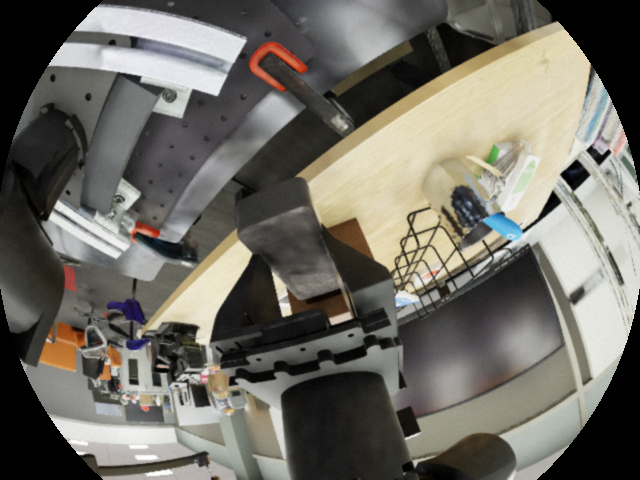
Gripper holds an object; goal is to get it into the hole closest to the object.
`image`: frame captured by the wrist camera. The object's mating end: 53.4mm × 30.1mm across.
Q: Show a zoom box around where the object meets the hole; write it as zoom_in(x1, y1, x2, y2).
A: zoom_in(220, 160, 380, 320)
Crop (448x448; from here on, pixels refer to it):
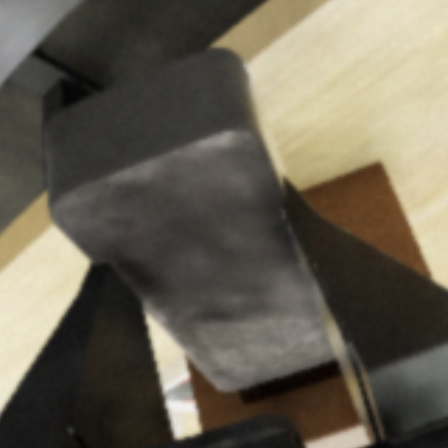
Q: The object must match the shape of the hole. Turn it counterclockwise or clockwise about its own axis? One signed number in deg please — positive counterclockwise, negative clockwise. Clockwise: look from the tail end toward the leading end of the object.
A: -1
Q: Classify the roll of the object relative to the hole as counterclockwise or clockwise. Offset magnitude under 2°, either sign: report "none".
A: none
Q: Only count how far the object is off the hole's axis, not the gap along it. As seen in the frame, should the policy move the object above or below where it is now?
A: Below
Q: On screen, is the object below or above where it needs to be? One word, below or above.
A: above
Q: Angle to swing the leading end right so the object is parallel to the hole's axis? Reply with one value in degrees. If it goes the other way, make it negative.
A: +1
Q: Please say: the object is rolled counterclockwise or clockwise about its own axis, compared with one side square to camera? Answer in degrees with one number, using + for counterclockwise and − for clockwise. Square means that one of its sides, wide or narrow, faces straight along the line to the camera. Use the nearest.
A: -16
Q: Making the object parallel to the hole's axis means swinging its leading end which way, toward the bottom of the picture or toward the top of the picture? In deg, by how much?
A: Up, 4°
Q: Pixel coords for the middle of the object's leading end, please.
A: (279, 341)
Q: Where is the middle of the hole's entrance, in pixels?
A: (299, 348)
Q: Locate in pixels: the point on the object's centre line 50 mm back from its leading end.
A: (240, 281)
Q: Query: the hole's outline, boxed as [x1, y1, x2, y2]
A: [226, 290, 372, 402]
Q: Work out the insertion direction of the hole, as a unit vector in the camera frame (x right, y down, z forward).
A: [0.26, 0.48, 0.84]
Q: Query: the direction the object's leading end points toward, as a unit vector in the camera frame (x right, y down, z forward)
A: [0.24, 0.54, 0.81]
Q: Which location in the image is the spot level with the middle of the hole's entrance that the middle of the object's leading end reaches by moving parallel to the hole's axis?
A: (282, 345)
